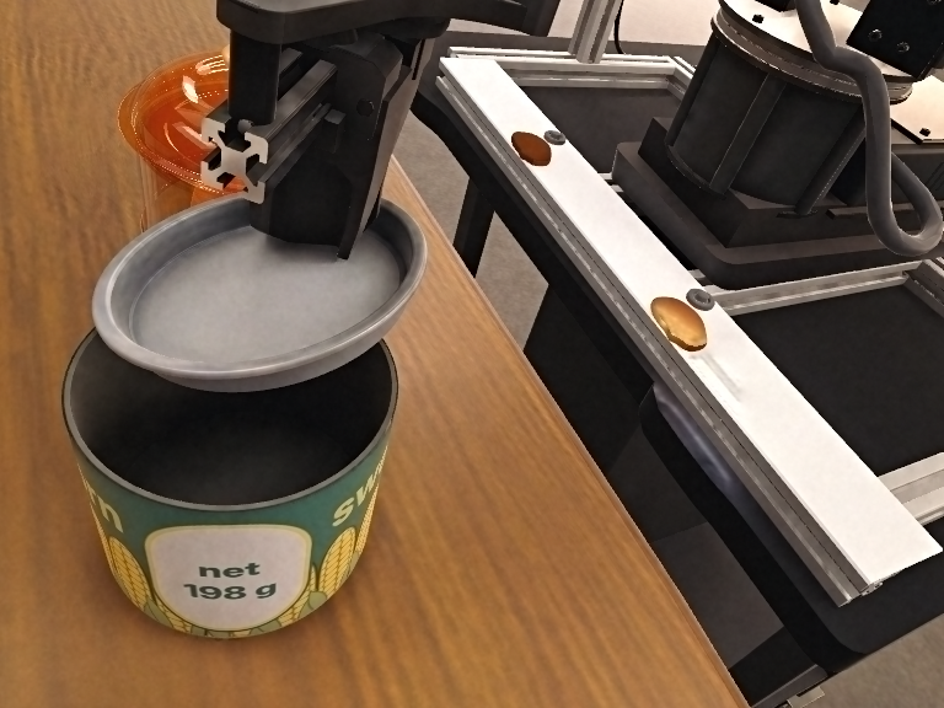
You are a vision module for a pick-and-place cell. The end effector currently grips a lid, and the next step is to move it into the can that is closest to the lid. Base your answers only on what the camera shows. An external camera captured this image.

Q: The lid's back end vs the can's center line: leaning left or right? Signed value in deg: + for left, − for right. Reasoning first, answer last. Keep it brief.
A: Bottom at [274, 295]
10 mm back along its center line: [262, 255]
If it were straight, that would be at [275, 258]
The difference has a component of 12.5 px left
At about 5.13 px/mm, that's 12.5 / 5.13 = 2.4 mm
Its back end leans asin(2.4 / 10) = 14° that way, so its bottom points right
Final answer: +14
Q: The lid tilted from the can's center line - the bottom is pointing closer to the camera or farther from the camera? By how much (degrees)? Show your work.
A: If it were straight, the lid would be seen about 49° from end-on
It's seen about 56° from end-on
Its back end leans 56 - 49 = 7° farther from the camera, so its bottom points closer to the camera
Final answer: 7 degrees closer
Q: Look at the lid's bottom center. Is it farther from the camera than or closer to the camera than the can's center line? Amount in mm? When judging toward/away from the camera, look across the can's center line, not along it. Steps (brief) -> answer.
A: Bottom at [274, 295], can at [242, 376]
Gap along the axis ≈ 9.7 mm
Pushed straight in, it lands at [273, 327]
Its miss has a component of 48.4 px farther from the camera
Scale that way ≈ 3.34 px/mm
Offset = 48.4 / 3.34 = 14.5 mm
Final answer: 14.5 mm farther
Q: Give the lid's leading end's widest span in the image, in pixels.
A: 289
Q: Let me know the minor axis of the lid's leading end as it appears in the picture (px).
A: 161
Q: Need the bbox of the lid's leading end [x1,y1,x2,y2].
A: [128, 223, 412, 393]
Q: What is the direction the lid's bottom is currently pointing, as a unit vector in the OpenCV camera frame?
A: [0.04, 0.75, 0.67]
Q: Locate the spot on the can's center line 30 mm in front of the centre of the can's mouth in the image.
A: [239, 261]
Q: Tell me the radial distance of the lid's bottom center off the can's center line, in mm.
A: 15.8
